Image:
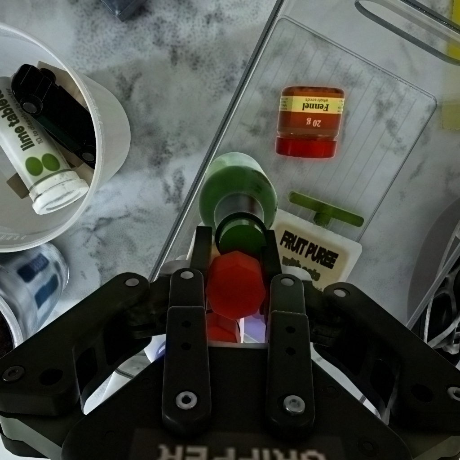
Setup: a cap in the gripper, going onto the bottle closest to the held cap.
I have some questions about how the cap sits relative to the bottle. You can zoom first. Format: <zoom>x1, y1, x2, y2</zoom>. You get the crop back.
<zoom>160, 200, 310, 350</zoom>
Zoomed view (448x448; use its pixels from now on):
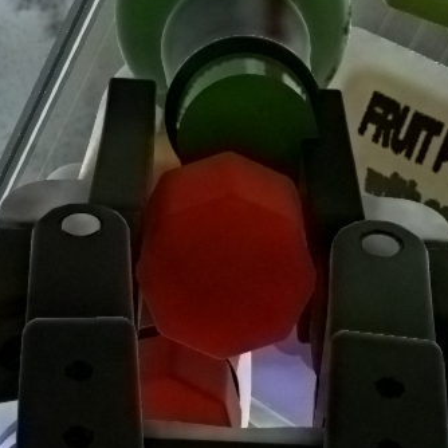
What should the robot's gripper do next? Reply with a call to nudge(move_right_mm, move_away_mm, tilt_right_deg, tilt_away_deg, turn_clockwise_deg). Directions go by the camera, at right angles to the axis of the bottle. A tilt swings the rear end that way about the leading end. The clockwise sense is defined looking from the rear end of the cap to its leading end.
nudge(4.3, -11.4, 0, -3, 0)
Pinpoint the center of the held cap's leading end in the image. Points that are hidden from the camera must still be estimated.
(223, 233)
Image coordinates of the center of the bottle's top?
(247, 142)
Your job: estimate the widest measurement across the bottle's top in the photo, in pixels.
142 px
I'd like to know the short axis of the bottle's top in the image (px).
134 px
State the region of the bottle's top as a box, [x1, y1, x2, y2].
[177, 73, 318, 208]
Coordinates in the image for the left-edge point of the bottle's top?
(176, 147)
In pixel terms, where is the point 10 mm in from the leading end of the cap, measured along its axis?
(225, 265)
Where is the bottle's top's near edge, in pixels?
(242, 73)
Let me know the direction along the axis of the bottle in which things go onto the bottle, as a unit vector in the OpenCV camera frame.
[-0.01, -0.26, 0.97]
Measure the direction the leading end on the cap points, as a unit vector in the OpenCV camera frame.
[-0.01, -0.30, 0.95]
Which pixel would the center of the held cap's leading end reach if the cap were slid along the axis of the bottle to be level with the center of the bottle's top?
(223, 220)
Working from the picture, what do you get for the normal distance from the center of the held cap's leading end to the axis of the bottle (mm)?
12.2 mm
